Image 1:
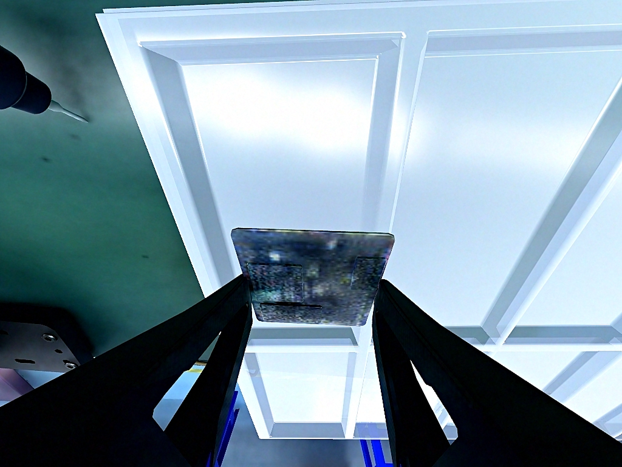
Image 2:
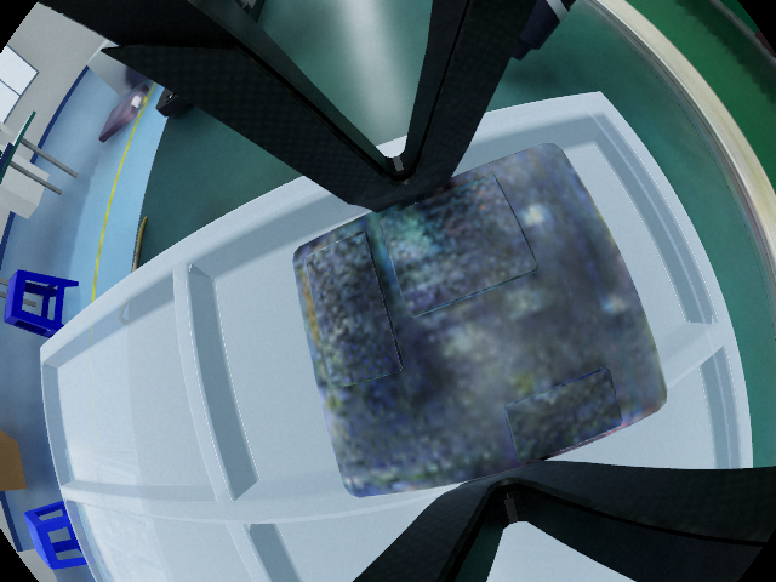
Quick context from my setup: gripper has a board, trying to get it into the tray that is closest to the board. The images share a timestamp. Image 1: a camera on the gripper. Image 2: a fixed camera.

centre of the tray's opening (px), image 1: (289, 251)
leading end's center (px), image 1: (311, 286)
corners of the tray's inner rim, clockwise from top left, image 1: (140, 45), (403, 35), (359, 346), (239, 347)
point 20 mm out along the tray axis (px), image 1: (285, 277)
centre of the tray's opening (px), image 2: (450, 291)
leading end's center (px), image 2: (465, 321)
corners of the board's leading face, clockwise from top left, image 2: (293, 251), (554, 141), (668, 403), (349, 497)
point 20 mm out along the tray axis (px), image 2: (452, 267)
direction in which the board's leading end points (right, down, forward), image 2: [0.35, 0.21, 0.91]
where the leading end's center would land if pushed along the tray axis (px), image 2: (459, 334)
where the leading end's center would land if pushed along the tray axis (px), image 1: (311, 253)

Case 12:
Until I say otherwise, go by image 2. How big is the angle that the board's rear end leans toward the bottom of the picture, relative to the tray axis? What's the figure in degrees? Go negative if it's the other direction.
1

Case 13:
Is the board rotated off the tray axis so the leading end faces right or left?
right

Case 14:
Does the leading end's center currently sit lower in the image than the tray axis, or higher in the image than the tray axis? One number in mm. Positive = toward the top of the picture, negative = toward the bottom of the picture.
-11.6

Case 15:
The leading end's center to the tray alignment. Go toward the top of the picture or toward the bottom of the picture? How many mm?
up, 11.6 mm

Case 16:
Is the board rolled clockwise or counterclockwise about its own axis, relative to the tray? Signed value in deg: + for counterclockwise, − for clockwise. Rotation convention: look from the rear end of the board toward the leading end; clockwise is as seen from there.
-2

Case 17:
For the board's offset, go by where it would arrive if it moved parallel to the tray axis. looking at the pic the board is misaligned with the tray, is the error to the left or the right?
to the right

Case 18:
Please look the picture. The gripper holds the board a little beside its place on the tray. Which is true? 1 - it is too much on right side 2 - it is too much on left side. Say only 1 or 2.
1
